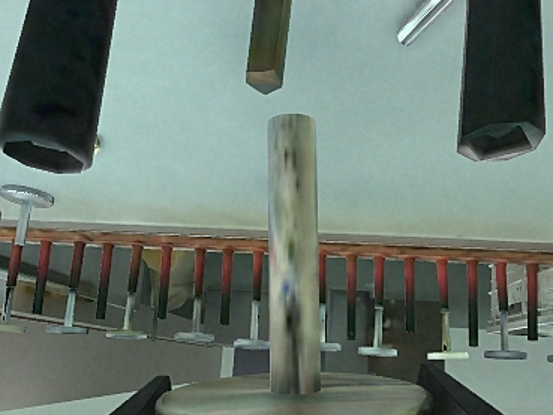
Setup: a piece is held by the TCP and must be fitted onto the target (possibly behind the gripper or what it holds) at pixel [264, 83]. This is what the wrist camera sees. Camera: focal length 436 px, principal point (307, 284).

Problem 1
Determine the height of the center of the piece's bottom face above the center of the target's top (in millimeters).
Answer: 1 mm

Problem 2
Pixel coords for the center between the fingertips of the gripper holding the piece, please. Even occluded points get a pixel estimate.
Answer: (295, 386)

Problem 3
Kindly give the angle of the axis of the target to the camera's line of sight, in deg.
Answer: 56°

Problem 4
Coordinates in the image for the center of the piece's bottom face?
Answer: (291, 124)

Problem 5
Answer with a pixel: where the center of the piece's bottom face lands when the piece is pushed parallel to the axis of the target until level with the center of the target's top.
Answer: (292, 120)

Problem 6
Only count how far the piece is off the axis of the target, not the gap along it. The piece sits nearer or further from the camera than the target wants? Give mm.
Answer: Further, 14 mm.

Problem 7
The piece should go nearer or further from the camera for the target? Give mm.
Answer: Nearer, 14 mm.

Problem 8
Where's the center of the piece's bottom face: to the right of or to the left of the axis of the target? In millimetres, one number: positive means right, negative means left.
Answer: 7

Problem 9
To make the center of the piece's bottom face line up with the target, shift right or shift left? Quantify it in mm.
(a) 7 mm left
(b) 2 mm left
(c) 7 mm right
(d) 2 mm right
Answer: a

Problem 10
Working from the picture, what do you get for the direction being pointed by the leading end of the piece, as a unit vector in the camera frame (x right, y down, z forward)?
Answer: [-0.02, -1.00, 0.06]

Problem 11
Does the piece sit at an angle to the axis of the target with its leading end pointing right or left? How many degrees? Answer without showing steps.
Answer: left, 5°

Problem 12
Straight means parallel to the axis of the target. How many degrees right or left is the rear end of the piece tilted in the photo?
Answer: 5° right.

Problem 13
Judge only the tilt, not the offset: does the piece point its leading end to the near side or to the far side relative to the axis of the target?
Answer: near side

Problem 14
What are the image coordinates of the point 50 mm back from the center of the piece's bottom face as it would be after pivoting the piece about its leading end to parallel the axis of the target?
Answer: (278, 321)
